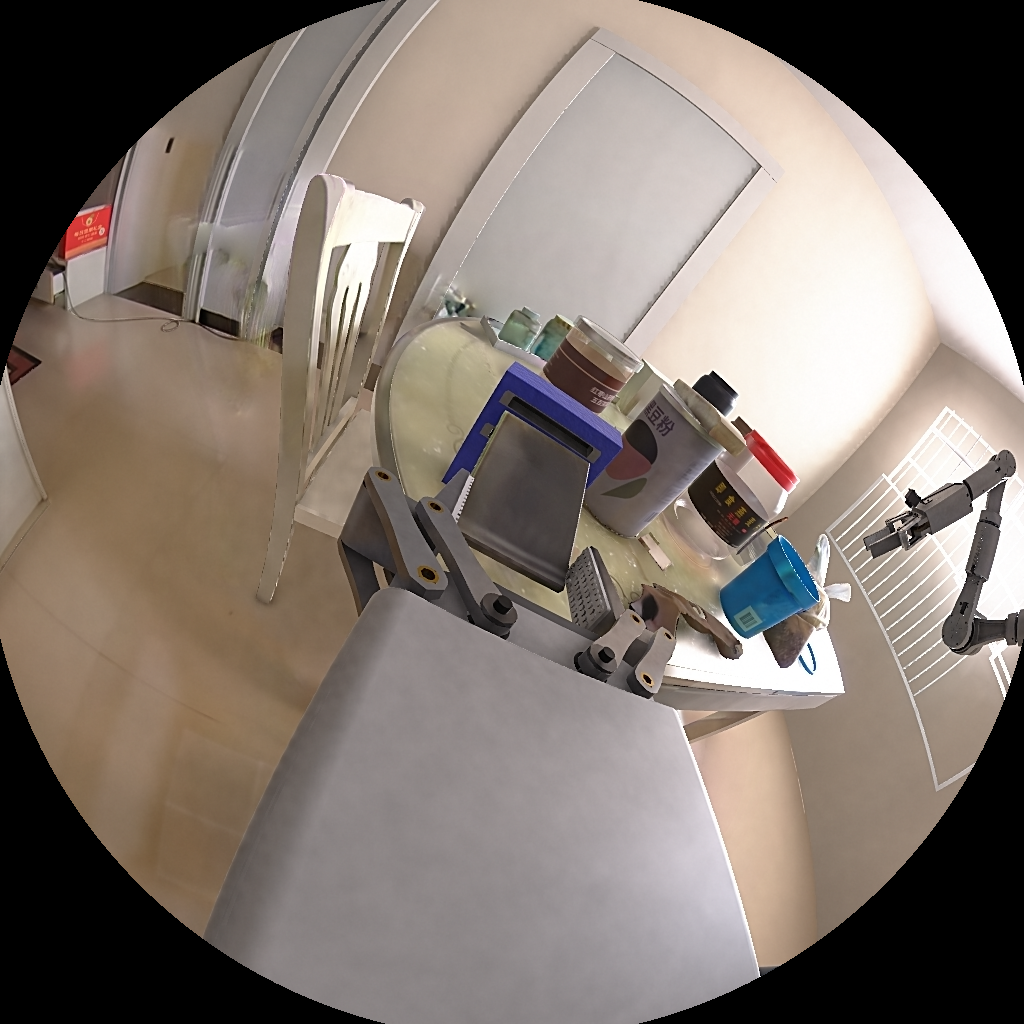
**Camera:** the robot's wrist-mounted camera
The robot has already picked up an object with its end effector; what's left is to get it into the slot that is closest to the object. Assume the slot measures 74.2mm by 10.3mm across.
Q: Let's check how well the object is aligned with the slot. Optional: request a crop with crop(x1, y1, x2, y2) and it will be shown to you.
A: crop(370, 340, 640, 610)
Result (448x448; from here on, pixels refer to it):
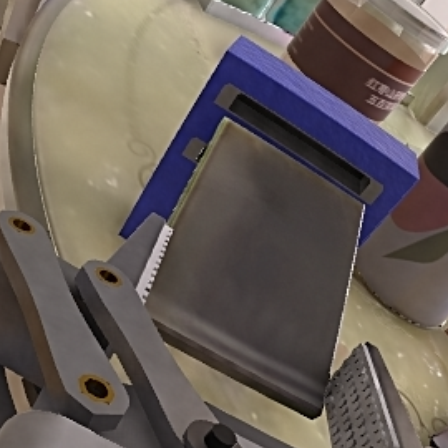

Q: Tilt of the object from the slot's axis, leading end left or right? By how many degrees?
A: Right, 1°

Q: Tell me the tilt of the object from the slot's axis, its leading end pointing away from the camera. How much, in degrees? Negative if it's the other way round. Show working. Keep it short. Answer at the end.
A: Leading end at (294, 164)
50 mm back along its center line: (266, 246)
If it were straight, that would be at (276, 222)
The difference has a component of 27.9 px away from the camera
At about 2.41 px/mm, that's 27.9 / 2.41 = 11.6 mm
Its rear end leans asin(11.6 / 50) = 13° that way, so its leading end points towards the camera
=> -13

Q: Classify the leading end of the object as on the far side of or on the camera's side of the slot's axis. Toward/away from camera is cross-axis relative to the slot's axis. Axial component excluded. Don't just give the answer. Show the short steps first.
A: Leading end at (294, 164), slot at (301, 144)
Gap along the axis ≈ 29.0 mm
Pushed straight in, it lands at (301, 139)
Its miss has a component of 4.7 px towards the camera
Scale that way ≈ 1.98 px/mm
Offset = 4.7 / 1.98 = 2.4 mm
=> Camera's side
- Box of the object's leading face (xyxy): [218, 114, 366, 212]
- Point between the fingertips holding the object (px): (251, 304)
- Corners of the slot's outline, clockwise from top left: (239, 91), (372, 180), (359, 195), (227, 109)
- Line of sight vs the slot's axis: 23°
